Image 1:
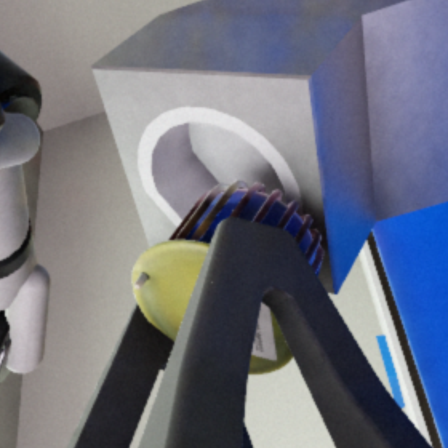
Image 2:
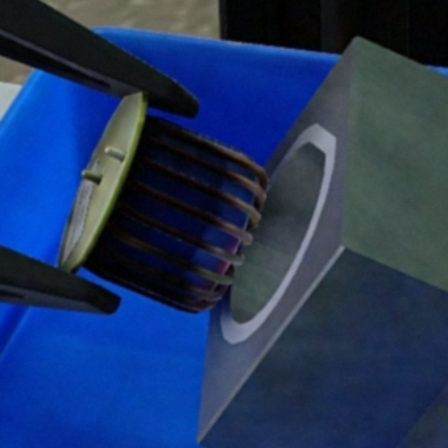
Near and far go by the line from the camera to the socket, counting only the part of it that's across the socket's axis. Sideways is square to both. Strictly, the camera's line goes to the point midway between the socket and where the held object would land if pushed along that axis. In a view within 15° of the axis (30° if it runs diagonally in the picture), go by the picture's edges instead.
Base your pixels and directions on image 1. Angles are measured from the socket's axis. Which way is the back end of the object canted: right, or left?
It's canted right.
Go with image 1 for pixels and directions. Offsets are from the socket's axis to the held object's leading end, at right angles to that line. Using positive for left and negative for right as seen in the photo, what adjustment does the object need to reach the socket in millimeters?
+13.4 mm
